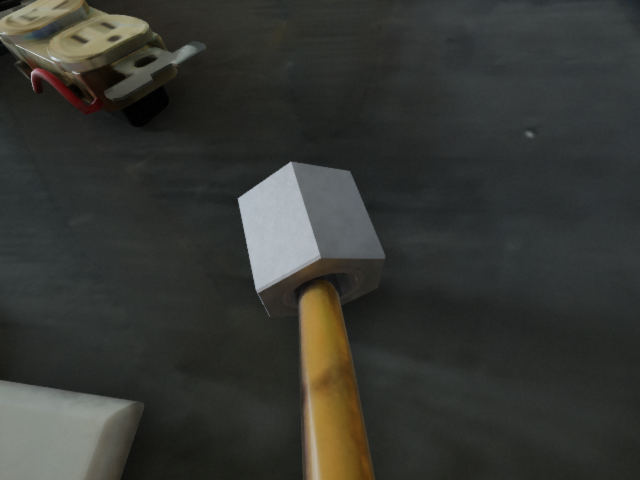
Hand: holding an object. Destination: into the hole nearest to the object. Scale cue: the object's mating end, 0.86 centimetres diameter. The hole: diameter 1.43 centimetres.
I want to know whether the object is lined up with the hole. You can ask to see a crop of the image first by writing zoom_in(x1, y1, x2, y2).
zoom_in(170, 180, 470, 480)
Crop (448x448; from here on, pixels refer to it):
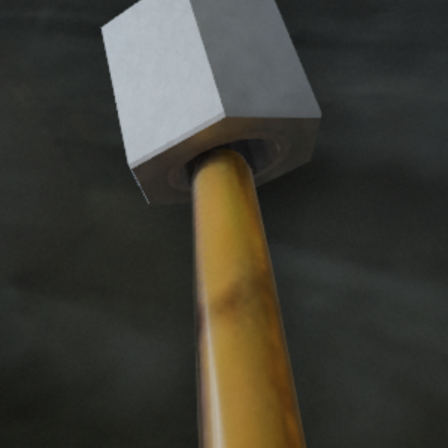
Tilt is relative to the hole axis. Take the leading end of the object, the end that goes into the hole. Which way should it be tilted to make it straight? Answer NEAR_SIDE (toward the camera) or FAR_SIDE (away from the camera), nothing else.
NEAR_SIDE
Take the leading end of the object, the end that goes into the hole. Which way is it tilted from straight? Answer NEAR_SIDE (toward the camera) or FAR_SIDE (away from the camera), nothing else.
FAR_SIDE
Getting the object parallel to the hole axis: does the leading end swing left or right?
Left
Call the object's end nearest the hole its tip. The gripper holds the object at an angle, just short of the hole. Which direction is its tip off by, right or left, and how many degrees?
Right, 7 degrees
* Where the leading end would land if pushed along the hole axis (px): (218, 156)
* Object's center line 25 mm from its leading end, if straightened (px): (282, 377)
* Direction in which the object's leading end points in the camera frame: [-0.09, -0.66, 0.74]
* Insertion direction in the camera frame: [-0.26, -0.83, 0.49]
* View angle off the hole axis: 68 deg
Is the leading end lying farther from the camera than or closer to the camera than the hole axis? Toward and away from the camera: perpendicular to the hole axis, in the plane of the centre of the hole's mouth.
Closer
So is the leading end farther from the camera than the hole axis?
No
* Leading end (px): (220, 165)
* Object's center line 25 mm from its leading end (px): (243, 368)
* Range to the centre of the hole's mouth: 7.4 cm
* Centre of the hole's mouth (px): (229, 164)
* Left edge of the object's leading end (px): (193, 170)
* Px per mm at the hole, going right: 7.3
